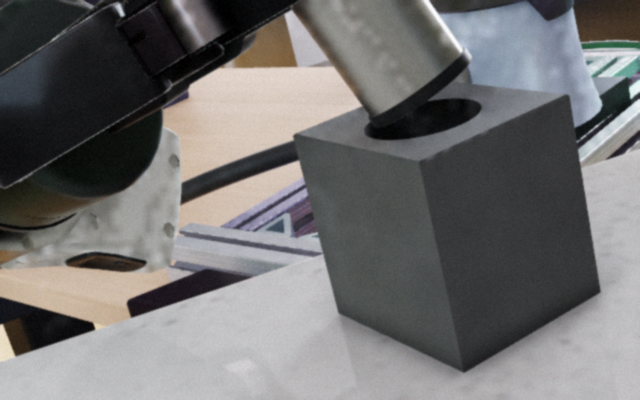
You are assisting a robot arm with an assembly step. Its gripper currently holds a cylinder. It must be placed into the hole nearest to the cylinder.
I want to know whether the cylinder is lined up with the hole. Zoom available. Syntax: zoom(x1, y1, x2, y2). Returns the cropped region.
zoom(340, 0, 620, 280)
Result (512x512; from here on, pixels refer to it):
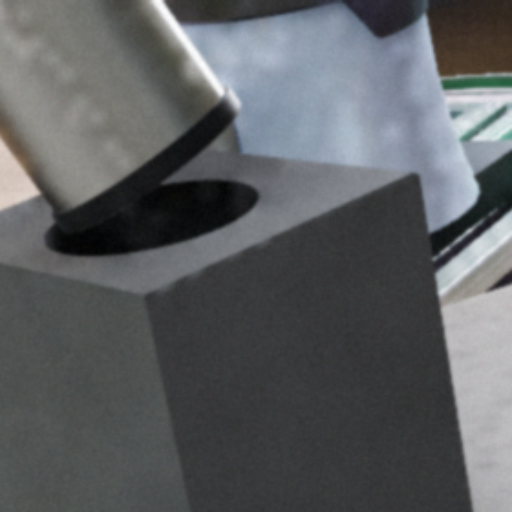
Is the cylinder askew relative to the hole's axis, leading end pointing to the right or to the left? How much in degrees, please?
Right, 24 deg
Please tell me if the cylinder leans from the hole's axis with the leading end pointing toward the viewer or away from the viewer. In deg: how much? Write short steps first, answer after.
If it were straight, the cylinder would be seen about 75° from end-on
It's seen about 82° from end-on
Its top leans 82 - 75 = 7° away from the viewer, so its leading end points toward the viewer
Final answer: Toward, 7 deg
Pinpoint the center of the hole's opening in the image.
(150, 216)
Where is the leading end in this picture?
(152, 170)
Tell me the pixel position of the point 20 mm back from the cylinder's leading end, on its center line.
(75, 62)
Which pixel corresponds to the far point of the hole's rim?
(144, 188)
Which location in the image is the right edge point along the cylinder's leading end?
(242, 105)
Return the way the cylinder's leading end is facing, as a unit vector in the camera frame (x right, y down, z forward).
[0.60, 0.79, 0.17]
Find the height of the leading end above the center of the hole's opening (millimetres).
7.5 mm
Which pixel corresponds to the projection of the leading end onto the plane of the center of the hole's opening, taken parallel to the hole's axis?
(162, 216)
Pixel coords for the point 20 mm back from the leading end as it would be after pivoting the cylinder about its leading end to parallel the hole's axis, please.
(125, 41)
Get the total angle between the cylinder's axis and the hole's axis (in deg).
24 deg
